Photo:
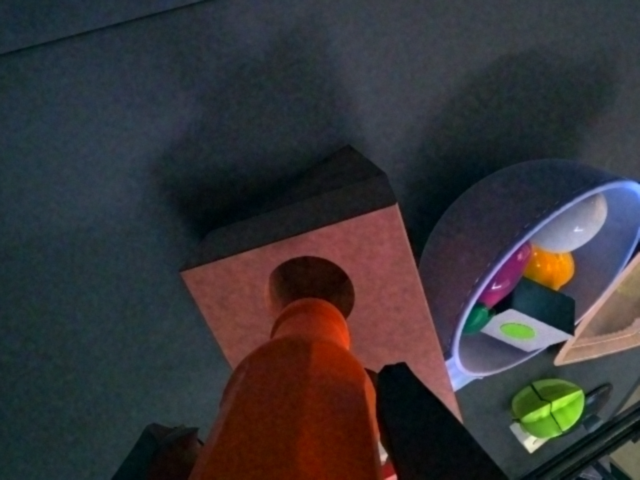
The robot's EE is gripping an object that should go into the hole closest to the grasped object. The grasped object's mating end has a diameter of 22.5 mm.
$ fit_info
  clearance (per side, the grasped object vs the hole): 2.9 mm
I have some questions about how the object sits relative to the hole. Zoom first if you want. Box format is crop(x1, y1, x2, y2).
crop(140, 140, 480, 480)
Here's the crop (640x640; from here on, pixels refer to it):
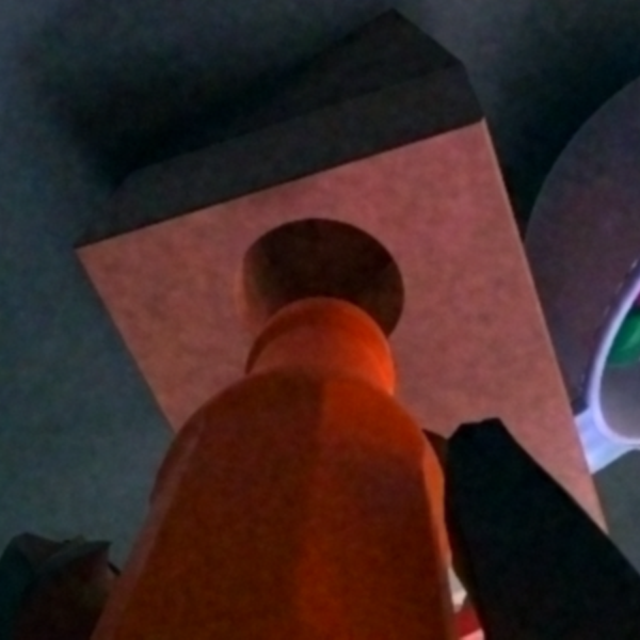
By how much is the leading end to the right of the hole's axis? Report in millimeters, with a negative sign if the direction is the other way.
1.8
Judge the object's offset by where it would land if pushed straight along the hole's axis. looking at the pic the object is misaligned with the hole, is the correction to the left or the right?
to the left
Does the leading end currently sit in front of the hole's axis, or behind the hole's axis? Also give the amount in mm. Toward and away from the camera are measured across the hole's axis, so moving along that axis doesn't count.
Behind, 0.5 mm
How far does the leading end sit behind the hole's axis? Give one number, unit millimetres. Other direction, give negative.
0.5
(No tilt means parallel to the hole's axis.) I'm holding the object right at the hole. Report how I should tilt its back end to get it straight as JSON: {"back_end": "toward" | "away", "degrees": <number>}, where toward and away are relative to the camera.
{"back_end": "away", "degrees": 13}
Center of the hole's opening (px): (318, 295)
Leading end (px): (321, 360)
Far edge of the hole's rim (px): (309, 365)
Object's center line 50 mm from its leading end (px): (286, 604)
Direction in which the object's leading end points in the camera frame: [0.04, -0.18, 0.98]
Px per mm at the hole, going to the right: 6.0
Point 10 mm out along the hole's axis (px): (313, 329)
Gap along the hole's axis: 16.9 mm
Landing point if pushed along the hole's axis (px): (329, 299)
